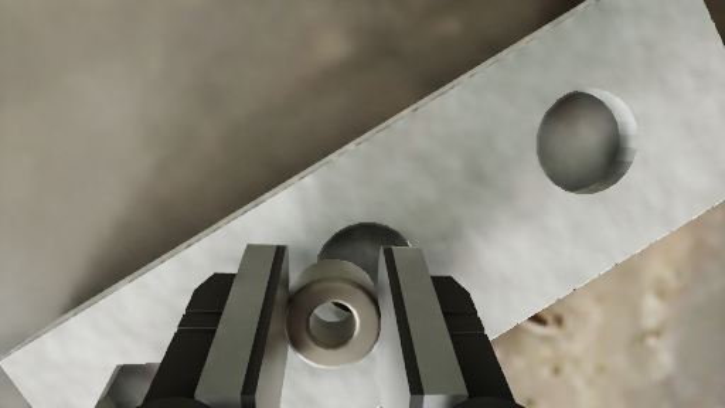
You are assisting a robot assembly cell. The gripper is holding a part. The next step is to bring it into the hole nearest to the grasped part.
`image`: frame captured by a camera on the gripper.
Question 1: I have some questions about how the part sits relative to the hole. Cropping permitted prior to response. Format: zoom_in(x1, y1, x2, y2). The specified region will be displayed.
zoom_in(210, 138, 480, 408)
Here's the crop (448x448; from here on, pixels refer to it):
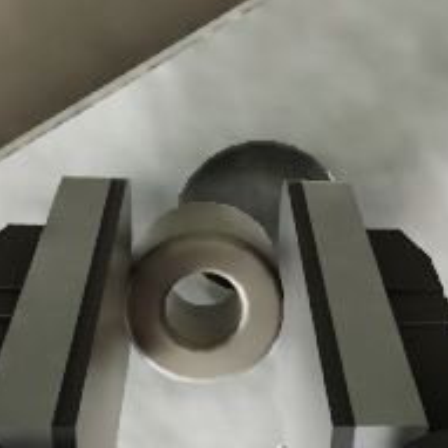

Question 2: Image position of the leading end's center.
(204, 270)

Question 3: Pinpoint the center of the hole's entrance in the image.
(260, 226)

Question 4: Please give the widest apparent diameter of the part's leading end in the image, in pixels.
148 px

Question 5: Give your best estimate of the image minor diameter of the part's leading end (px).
138 px

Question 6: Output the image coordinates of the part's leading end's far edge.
(217, 337)

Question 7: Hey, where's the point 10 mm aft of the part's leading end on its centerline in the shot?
(203, 307)

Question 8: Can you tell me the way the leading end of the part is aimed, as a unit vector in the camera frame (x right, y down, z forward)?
[-0.05, -0.21, 0.98]

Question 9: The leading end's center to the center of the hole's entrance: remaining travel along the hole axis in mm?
2.1 mm

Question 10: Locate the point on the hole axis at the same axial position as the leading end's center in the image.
(262, 231)

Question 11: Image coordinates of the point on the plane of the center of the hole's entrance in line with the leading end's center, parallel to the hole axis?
(203, 265)

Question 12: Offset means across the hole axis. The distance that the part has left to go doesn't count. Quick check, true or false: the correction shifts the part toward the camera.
True

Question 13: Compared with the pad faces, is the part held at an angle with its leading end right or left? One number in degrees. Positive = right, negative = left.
0

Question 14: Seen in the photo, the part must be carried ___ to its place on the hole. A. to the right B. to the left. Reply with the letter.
A

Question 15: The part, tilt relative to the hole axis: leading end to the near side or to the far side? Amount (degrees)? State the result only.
Near side, 4°
